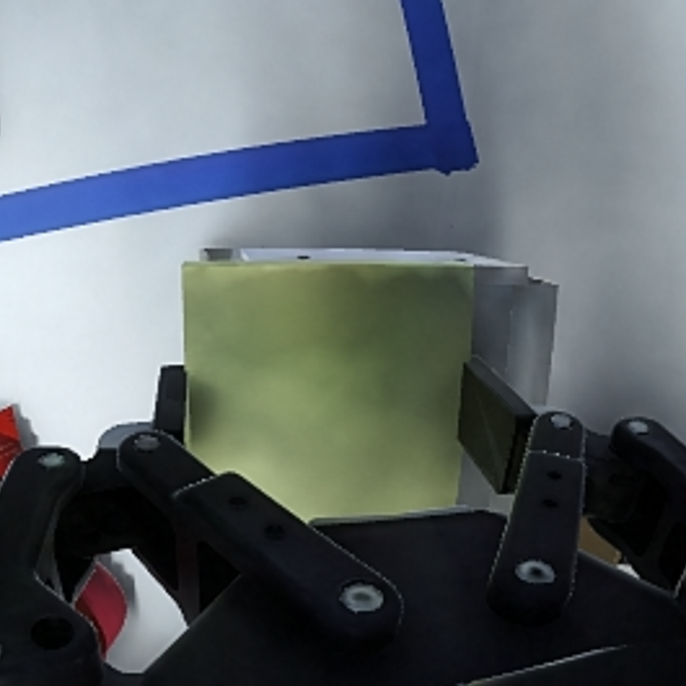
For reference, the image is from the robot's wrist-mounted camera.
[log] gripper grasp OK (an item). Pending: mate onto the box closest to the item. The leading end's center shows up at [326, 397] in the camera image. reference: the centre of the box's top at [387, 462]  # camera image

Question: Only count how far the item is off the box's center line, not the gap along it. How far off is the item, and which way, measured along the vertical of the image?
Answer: 23 mm toward the top

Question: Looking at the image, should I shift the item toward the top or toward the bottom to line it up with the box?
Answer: Shift it toward the bottom of the image.

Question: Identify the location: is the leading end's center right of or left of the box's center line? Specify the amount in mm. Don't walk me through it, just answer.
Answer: 21 mm left

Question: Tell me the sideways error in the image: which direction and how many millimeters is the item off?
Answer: Left, 21 mm
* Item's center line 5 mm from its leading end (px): [330, 403]
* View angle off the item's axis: 20.5 degrees
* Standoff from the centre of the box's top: 5 mm
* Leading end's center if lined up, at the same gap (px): [391, 468]
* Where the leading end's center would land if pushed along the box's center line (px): [323, 392]
